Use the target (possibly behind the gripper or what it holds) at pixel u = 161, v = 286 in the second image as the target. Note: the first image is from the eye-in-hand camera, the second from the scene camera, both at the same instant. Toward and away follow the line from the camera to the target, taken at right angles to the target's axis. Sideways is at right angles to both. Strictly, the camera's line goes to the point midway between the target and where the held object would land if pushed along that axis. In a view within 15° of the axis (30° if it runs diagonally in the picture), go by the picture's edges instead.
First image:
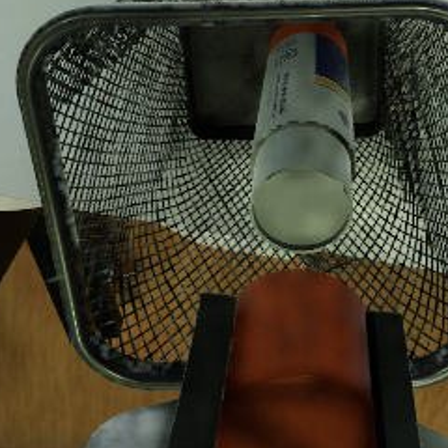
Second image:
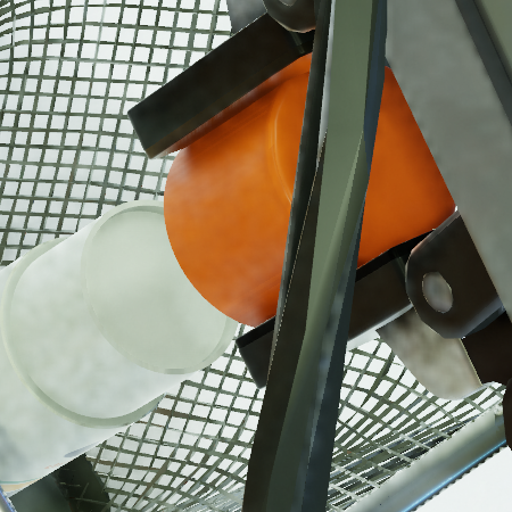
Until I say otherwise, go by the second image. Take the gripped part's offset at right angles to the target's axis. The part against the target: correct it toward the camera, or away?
away
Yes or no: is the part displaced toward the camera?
Yes
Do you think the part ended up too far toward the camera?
Yes
